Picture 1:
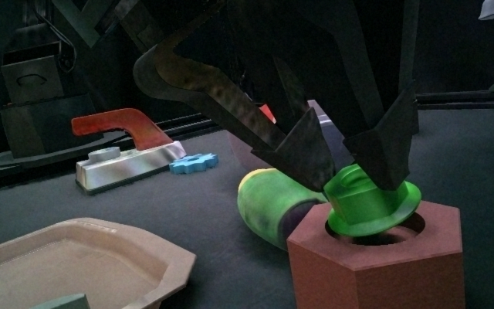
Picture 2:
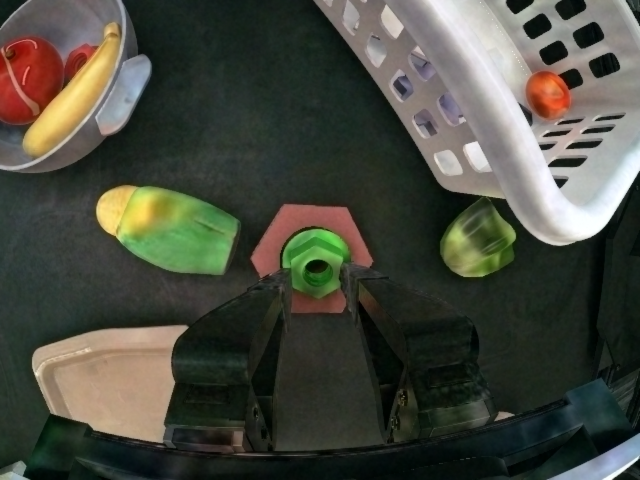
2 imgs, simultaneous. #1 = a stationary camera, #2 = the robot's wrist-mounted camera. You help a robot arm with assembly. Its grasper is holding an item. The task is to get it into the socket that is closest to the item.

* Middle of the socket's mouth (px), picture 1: (372,222)
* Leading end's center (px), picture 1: (372,207)
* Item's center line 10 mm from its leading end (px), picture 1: (362,184)
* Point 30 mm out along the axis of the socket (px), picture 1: (364,141)
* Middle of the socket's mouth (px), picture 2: (313,260)
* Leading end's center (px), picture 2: (316,261)
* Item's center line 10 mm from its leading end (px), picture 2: (317,270)
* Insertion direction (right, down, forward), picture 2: [-0.16, -0.05, 0.98]
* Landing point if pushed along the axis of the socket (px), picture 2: (314,260)
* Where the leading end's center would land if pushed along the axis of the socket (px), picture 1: (374,223)
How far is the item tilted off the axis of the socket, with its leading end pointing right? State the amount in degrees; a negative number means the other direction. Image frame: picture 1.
15.6
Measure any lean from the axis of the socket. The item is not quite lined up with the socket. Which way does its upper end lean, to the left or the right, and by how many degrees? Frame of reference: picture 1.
To the left, 15.6°
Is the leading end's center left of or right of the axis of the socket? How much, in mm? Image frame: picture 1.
0.5 mm right
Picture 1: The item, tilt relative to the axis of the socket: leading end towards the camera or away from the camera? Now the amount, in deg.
8.3° away
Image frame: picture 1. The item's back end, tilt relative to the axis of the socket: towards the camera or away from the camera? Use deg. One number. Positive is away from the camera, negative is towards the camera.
-8.3
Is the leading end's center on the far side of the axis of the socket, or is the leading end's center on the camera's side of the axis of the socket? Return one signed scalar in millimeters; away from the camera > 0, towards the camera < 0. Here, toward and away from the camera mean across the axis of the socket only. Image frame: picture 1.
-0.2
